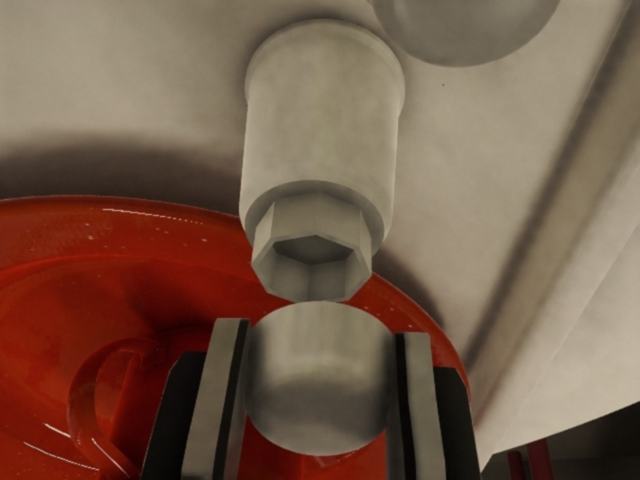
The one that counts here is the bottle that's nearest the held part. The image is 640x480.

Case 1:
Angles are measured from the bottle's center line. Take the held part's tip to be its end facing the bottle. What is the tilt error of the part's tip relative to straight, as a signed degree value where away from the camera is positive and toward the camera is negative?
+9°
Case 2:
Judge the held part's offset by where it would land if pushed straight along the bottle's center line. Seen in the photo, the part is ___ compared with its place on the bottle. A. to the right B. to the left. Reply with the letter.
A
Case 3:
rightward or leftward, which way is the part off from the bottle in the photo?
rightward
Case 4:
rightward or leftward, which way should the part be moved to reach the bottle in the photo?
leftward
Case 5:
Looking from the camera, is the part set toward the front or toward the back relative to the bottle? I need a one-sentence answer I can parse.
It is set toward the back.
